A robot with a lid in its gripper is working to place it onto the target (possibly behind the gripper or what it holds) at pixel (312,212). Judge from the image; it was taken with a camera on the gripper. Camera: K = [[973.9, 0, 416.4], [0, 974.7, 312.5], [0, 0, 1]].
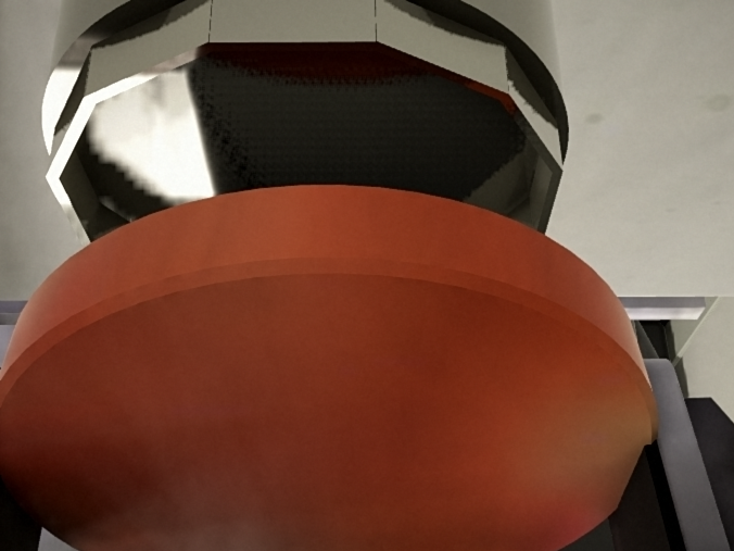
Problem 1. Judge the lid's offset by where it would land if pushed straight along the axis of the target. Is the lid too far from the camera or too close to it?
Too close to the camera, by 1 mm.

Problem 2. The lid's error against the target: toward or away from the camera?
Toward

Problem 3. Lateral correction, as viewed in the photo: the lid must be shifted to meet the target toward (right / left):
Left

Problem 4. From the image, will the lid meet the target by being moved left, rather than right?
Yes

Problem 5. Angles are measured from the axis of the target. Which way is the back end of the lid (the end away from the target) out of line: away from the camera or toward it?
Toward it

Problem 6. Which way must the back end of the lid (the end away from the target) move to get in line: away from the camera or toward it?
Away from the camera

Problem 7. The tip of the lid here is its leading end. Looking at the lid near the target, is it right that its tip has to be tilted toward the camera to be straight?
Yes
